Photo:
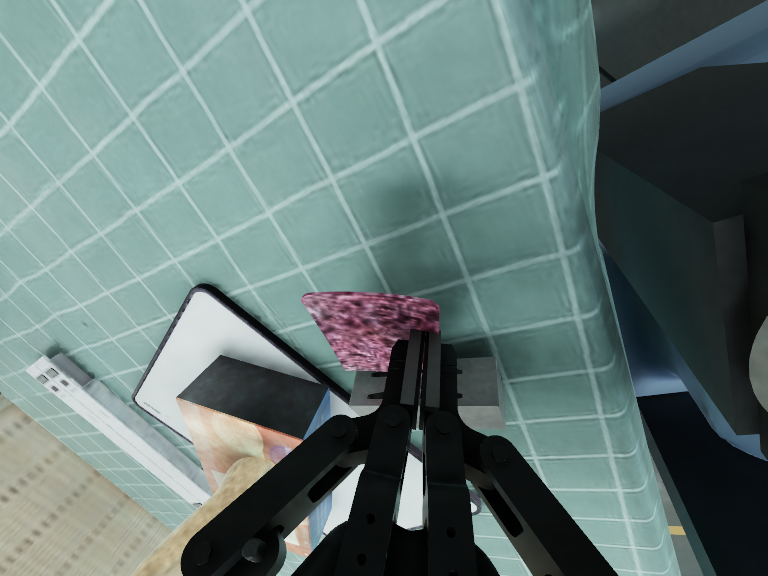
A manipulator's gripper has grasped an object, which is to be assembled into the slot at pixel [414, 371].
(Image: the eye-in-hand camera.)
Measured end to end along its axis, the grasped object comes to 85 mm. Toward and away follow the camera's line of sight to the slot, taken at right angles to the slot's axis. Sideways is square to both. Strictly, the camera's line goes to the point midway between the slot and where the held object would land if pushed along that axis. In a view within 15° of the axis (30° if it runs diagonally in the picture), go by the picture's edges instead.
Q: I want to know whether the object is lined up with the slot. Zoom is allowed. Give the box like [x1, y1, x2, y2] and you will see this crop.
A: [230, 240, 500, 510]
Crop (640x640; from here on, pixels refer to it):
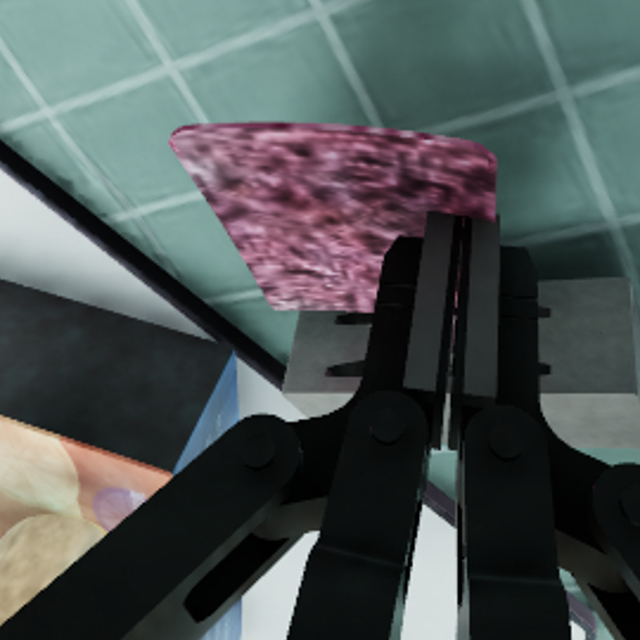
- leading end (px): (380, 315)
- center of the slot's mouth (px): (438, 311)
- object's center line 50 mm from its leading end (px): (353, 228)
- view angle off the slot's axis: 33 degrees
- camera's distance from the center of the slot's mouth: 20.7 cm
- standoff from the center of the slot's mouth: 6.6 mm
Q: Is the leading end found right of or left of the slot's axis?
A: left
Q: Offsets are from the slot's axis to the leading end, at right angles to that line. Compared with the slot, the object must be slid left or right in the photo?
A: Right
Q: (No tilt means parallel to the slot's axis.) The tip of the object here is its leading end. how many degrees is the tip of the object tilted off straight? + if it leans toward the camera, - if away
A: -15°
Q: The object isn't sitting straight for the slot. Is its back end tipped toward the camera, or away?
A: Toward
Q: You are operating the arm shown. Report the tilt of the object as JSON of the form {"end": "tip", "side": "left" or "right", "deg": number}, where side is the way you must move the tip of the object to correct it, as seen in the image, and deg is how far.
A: {"end": "tip", "side": "right", "deg": 8}
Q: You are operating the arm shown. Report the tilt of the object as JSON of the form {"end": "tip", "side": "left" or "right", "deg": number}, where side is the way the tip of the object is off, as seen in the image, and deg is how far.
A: {"end": "tip", "side": "left", "deg": 8}
